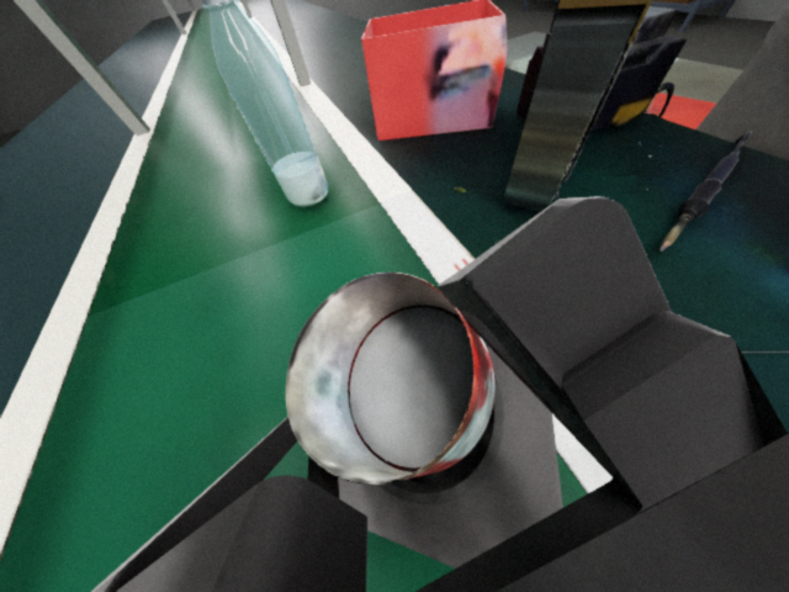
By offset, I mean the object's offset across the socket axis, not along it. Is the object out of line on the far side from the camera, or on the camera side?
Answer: On the camera side, 1 mm.
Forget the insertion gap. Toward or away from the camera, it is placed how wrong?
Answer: Too much toward the camera
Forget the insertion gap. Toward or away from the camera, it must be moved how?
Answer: Away from the camera
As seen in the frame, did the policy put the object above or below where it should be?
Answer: Above
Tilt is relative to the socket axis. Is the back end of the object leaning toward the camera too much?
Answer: No
